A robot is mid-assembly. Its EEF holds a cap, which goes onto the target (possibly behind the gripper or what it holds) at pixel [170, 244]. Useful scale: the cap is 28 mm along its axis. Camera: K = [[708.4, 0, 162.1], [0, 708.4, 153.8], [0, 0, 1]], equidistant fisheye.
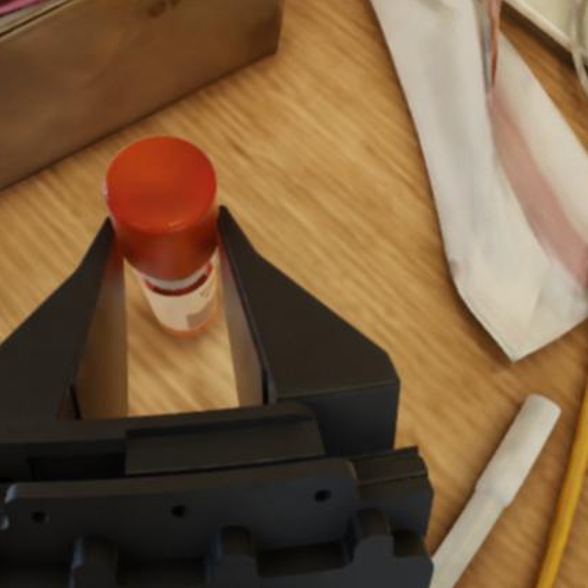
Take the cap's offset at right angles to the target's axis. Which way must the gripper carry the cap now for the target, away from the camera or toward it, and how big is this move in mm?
Away from the camera, 2 mm.

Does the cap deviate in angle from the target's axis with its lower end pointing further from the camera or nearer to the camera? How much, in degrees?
9° nearer

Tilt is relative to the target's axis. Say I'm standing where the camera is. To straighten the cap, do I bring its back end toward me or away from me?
Toward
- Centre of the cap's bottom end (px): (168, 232)
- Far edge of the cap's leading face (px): (160, 189)
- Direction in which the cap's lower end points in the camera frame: [0.06, 0.53, 0.84]
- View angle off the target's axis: 17°
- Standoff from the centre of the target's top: 18 mm
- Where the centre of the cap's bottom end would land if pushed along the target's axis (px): (171, 251)
